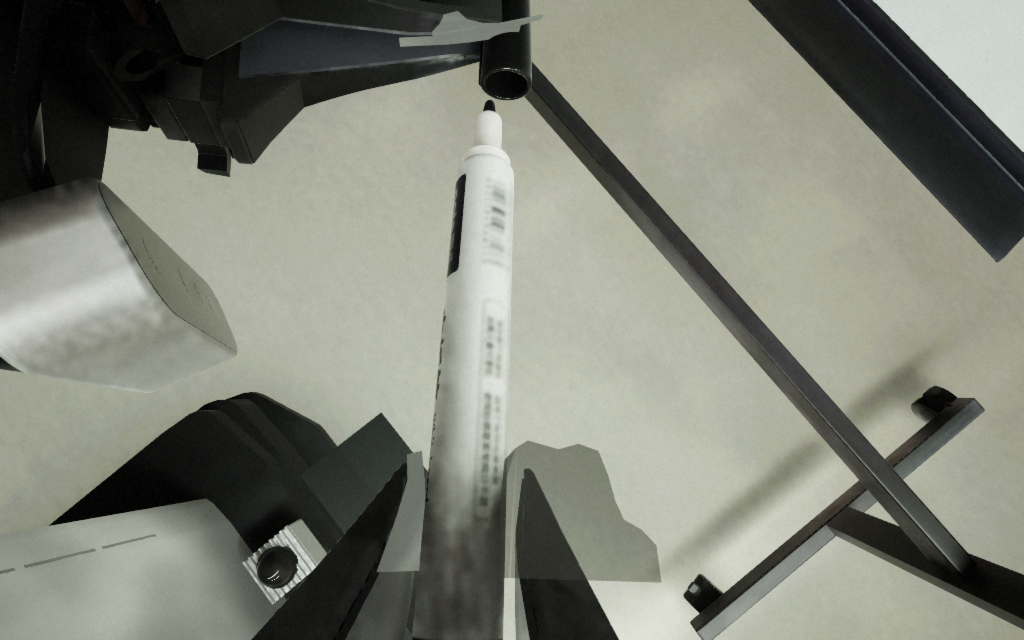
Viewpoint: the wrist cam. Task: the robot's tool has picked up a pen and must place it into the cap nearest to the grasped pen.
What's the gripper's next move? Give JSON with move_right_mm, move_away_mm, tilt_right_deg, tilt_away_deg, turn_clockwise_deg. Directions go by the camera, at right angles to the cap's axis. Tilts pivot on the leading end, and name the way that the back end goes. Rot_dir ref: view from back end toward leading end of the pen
{"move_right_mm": 4.4, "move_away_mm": -4.1, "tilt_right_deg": 1, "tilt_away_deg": 15, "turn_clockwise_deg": 0}
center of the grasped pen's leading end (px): (490, 101)
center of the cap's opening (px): (506, 85)
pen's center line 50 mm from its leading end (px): (481, 248)
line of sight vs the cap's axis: 55°
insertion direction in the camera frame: [0.02, -0.98, 0.19]
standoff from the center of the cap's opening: 2 mm
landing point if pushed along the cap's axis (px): (490, 93)
